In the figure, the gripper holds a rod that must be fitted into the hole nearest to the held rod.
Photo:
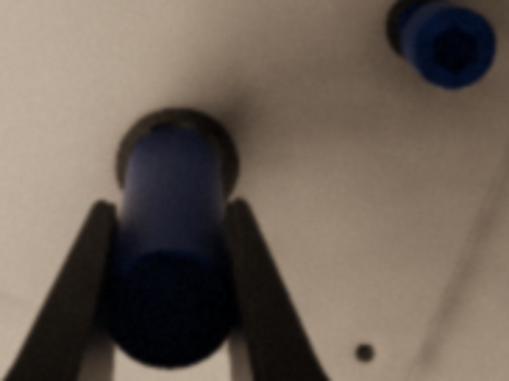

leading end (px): (173, 169)
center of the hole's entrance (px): (177, 167)
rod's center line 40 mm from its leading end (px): (170, 275)
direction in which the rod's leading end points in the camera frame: [-0.01, -0.23, 0.97]
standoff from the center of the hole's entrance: 1 mm
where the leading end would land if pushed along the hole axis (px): (174, 166)
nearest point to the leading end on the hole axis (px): (177, 169)
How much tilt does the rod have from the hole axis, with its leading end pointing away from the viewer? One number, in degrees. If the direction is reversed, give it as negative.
-1
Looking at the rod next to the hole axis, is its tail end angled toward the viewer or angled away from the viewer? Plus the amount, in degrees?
away, 1 degree
